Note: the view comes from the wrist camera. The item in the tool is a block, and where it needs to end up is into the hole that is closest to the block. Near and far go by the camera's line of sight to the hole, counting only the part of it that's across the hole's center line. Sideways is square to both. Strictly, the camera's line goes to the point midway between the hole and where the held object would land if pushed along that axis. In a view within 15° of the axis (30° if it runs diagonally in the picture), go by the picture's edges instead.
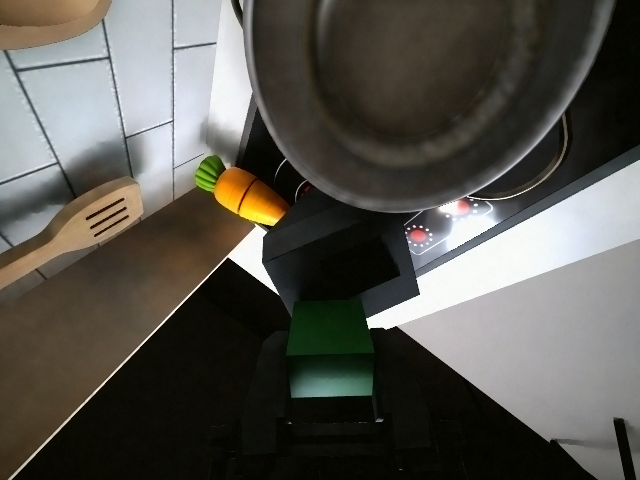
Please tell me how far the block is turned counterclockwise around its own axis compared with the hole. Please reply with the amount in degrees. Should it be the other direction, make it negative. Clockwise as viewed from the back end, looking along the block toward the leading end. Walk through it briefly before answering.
Across its leading end, its midline runs from (295, 320) to (360, 317)
Matched to the hole, that would run from (298, 328) to (359, 309)
So it's rolled about 18° clockwise
Final answer: -18
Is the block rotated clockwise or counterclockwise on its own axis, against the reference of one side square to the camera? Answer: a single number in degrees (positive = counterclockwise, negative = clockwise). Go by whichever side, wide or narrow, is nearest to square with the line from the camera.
-1
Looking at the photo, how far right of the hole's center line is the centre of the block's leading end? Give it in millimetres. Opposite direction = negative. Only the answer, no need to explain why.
-30.7
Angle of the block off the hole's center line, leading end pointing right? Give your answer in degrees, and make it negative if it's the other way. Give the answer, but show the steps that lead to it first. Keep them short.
Leading end at (328, 319)
30 mm back along its center line: (330, 362)
If it were straight, that would be at (342, 360)
The difference has a component of 11.9 px left
At about 2.15 px/mm, that's 11.9 / 2.15 = 5.5 mm
Its back end leans asin(5.5 / 30) = 11° that way, so its leading end points right
Final answer: 11
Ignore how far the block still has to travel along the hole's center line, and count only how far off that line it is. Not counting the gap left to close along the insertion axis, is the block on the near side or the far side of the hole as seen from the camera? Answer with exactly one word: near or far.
far
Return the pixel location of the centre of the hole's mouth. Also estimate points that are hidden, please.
(362, 268)
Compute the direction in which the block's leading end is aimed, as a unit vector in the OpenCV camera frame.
[0.00, -0.39, 0.92]
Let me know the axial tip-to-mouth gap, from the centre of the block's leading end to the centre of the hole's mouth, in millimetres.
7.3 mm
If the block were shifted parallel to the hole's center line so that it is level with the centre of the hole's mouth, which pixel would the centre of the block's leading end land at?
(325, 311)
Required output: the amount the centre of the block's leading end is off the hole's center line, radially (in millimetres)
34.1 mm
